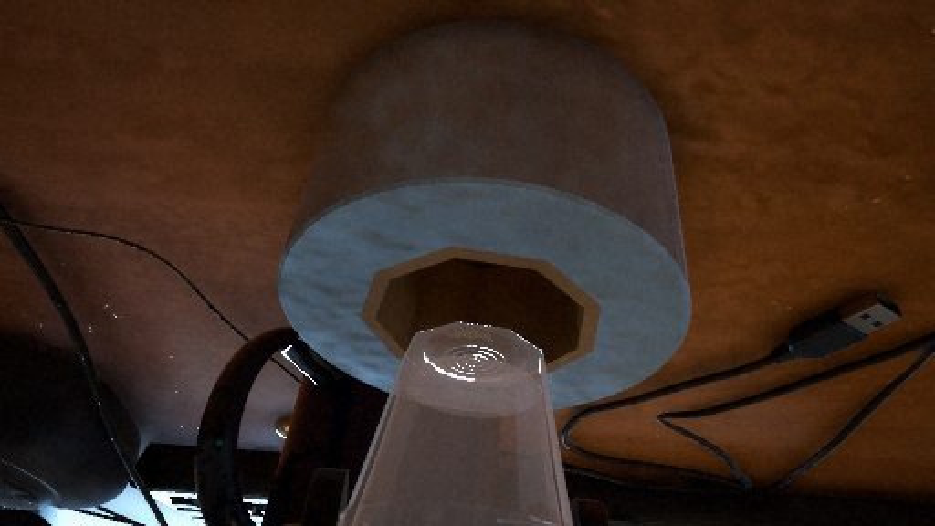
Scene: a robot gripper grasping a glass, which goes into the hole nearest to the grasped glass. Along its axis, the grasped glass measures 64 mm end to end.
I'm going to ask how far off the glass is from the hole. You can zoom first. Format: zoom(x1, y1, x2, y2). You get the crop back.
zoom(230, 106, 650, 526)
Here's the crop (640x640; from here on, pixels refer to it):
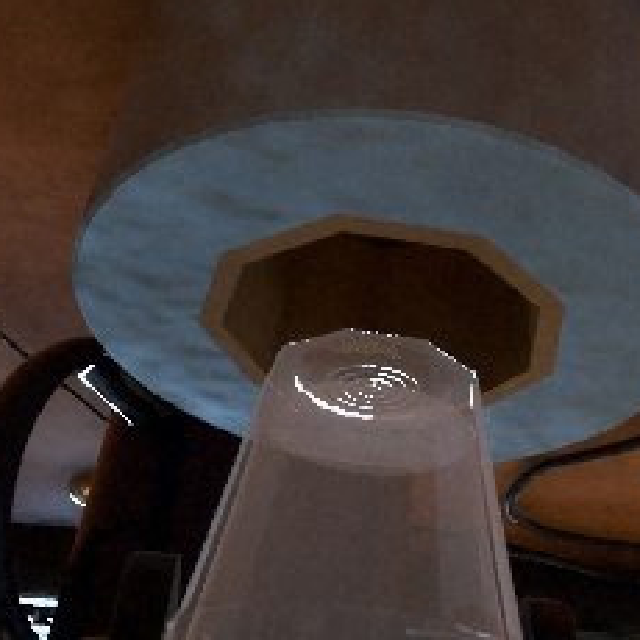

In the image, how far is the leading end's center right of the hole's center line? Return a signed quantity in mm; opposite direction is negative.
0

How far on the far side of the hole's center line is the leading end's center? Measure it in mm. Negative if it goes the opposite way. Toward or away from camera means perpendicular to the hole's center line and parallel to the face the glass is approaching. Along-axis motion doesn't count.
12

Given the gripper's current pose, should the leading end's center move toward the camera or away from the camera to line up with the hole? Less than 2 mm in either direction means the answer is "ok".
Toward

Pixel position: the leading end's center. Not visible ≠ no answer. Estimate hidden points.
(372,382)

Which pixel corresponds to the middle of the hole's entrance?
(380,332)

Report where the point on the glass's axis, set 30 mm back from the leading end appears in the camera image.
(355,573)

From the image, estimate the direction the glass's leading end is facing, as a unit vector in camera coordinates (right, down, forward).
[0.09, -0.81, 0.58]

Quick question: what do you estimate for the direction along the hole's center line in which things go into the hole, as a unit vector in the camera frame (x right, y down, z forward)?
[0.09, -0.79, 0.61]

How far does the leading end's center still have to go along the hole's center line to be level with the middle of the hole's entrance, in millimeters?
2 mm

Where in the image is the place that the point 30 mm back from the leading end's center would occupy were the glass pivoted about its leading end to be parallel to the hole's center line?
(354,570)
